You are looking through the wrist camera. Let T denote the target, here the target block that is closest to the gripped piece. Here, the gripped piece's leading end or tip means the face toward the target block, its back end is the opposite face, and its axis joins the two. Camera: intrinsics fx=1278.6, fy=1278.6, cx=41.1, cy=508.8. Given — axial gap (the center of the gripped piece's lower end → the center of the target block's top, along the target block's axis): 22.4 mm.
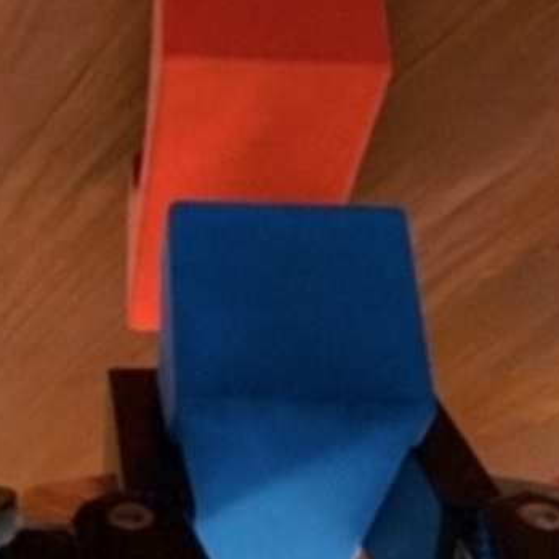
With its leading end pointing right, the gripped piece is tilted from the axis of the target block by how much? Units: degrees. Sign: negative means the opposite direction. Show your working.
Leading end at (246, 345)
20 mm back along its center line: (255, 470)
If it were straight, that would be at (252, 472)
The difference has a component of 3.9 px right
At about 7.66 px/mm, that's 3.9 / 7.66 = 0.5 mm
Its back end leans asin(0.5 / 20) = 1° that way, so its leading end points left
So: -1

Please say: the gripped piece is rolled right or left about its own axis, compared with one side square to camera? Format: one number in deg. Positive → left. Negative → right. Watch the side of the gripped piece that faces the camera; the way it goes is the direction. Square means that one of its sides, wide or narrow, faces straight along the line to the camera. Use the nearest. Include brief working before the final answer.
Across its leading end, its midline runs from (144, 343) to (348, 348)
Square to the camera, that would run from (144, 355) to (351, 336)
So it's rolled about 12° right
So: -12

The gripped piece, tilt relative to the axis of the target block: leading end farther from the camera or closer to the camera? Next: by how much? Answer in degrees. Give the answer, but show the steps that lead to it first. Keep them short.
If it were straight, the gripped piece would be seen about 56° from end-on
It's seen about 55° from end-on
Its back end leans 56 - 55 = 1° closer to the camera, so its leading end points farther from the camera
So: farther, 1°
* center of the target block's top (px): (241, 219)
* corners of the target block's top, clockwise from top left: (161, 59), (397, 69), (301, 339), (125, 332)
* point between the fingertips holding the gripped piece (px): (253, 436)
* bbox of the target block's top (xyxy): [125, 59, 397, 339]
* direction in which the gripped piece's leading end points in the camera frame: [0.01, -0.88, 0.47]
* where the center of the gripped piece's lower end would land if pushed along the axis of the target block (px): (241, 218)
